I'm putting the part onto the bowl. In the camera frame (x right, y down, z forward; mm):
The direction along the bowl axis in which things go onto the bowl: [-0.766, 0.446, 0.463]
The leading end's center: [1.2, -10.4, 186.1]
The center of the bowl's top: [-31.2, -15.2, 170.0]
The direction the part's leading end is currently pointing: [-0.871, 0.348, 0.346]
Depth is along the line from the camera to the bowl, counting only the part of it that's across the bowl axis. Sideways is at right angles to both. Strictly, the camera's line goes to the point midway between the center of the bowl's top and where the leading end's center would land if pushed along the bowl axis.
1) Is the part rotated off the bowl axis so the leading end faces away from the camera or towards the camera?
Towards

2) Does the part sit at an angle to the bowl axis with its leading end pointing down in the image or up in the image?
Up

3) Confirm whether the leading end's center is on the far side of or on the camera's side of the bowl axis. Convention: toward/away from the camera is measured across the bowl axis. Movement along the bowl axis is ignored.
Far side

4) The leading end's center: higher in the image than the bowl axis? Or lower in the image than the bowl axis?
Lower
